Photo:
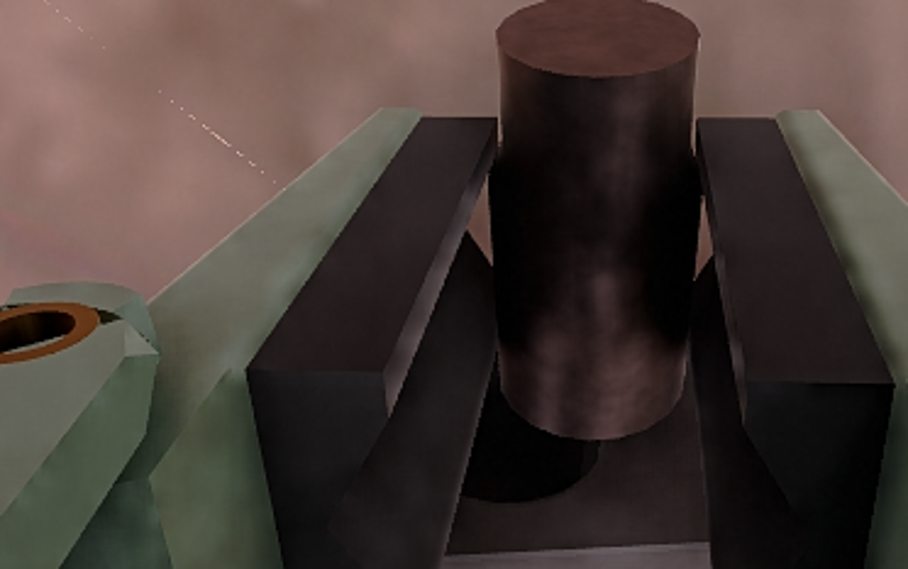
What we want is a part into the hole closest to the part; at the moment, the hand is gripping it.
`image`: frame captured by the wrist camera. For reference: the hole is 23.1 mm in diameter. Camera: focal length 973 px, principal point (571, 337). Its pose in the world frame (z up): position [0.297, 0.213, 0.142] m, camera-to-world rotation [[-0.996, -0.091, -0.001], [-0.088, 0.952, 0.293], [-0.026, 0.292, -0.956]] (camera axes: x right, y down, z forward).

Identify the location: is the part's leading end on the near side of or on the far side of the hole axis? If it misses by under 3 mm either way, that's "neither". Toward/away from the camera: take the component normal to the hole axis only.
neither
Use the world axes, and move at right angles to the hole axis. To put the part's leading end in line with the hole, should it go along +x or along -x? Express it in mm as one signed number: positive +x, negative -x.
9.0
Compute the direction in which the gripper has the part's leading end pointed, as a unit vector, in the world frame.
[-0.07, 0.92, -0.39]
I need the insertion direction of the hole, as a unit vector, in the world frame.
[0.00, 0.90, -0.43]
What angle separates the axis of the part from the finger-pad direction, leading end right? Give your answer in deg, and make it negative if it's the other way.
-1
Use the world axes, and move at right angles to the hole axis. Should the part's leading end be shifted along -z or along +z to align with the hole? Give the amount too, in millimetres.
0.2 mm -z
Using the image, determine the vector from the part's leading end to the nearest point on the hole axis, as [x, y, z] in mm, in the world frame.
[9.0, -0.1, -0.2]
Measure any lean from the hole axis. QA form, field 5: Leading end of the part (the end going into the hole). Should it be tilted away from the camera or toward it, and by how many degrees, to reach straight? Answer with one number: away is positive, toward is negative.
3°
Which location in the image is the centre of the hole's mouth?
(507, 421)
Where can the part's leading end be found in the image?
(591, 373)
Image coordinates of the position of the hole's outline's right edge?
(608, 428)
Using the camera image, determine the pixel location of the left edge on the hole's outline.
(404, 413)
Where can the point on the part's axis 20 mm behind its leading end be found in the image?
(594, 216)
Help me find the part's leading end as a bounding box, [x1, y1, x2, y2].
[499, 316, 684, 440]
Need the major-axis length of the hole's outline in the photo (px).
204
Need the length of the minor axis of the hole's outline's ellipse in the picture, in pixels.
152
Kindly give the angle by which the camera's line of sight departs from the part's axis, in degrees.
48
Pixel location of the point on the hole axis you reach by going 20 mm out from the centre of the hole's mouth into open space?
(511, 287)
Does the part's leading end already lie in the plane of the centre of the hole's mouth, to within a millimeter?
no
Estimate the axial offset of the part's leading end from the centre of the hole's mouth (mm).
9.0
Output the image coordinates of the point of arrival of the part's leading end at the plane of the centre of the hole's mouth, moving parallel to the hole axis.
(585, 429)
